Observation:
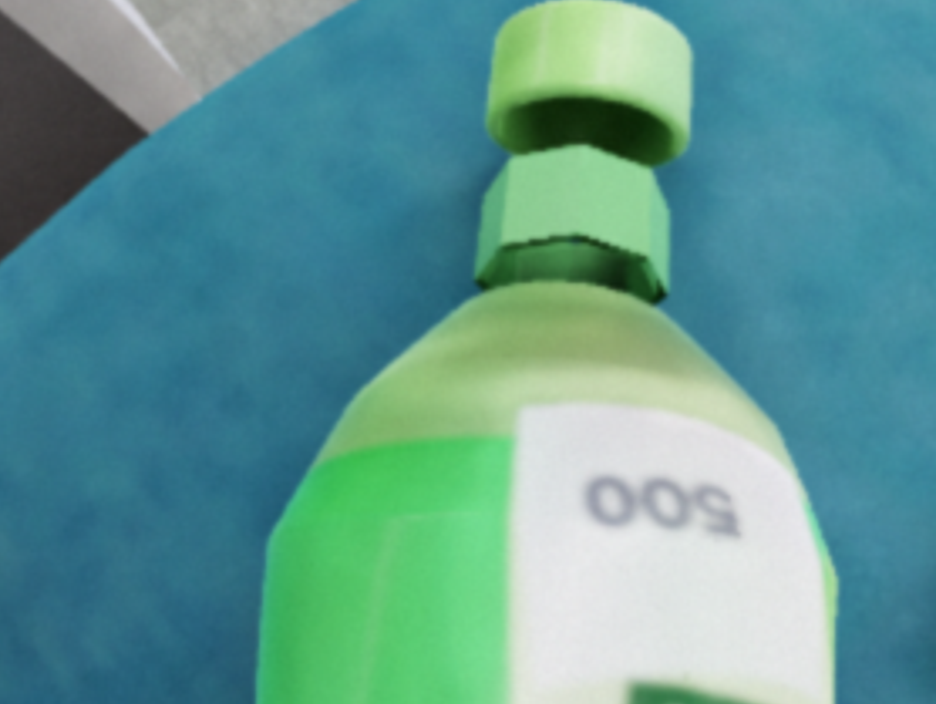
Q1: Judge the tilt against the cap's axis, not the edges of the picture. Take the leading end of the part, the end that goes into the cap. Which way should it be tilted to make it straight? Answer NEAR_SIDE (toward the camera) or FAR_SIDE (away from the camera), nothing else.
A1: NEAR_SIDE
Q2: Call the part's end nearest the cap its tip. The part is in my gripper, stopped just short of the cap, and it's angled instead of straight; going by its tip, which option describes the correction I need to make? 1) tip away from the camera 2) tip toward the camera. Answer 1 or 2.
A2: 2
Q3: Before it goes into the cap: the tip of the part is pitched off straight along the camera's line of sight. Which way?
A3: Away from the lens
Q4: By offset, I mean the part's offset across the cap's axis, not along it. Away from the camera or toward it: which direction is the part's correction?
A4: Away from the camera.
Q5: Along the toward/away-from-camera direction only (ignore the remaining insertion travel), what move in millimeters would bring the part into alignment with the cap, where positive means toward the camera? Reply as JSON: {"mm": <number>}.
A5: {"mm": -6}
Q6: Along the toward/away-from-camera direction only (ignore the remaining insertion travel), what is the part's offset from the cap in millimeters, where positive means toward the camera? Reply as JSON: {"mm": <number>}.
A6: {"mm": 6}
